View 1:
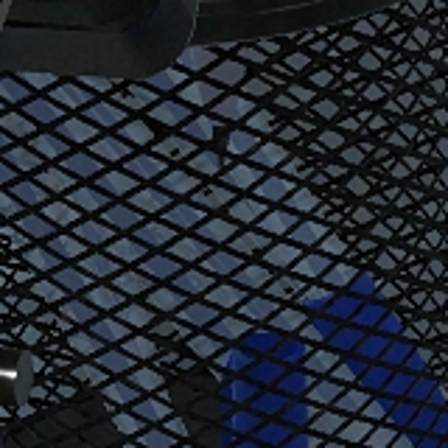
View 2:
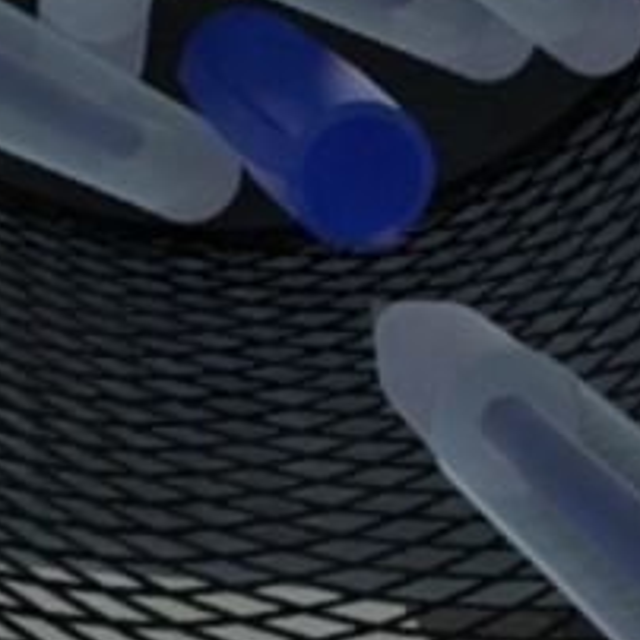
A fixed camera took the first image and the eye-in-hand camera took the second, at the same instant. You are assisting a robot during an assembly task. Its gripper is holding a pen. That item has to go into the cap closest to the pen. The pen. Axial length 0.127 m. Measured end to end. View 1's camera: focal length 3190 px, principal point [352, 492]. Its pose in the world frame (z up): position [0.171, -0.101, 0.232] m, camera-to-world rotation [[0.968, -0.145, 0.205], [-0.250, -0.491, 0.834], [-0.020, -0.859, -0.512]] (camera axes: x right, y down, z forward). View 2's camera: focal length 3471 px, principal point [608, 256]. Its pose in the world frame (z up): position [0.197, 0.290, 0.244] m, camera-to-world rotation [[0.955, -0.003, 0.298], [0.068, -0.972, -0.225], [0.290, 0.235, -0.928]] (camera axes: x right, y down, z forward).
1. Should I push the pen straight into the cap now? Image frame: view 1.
Not yet. Move the pen 4.8 mm right and 2.5 mm farther from the camera. Then guide it straight in.
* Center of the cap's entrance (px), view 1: [268, 347]
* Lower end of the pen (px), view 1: [221, 167]
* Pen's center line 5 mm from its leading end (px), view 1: [220, 128]
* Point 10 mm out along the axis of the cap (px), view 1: [265, 276]
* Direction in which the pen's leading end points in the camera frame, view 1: [0.00, 0.87, 0.49]
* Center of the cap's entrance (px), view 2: [361, 175]
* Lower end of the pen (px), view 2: [375, 305]
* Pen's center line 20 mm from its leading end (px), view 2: [479, 398]
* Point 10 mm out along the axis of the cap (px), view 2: [399, 212]
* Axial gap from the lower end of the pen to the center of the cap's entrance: 26.3 mm
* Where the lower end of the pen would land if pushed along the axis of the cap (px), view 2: [276, 198]
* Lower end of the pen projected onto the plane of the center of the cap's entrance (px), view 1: [230, 358]

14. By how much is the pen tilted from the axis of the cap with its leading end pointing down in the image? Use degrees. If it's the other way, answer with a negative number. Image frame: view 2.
1.3

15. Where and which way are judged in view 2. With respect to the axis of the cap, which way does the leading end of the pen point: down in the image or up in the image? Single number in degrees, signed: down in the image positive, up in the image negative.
1.3

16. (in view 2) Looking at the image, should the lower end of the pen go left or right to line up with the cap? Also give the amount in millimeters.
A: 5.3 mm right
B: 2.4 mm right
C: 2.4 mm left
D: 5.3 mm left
A
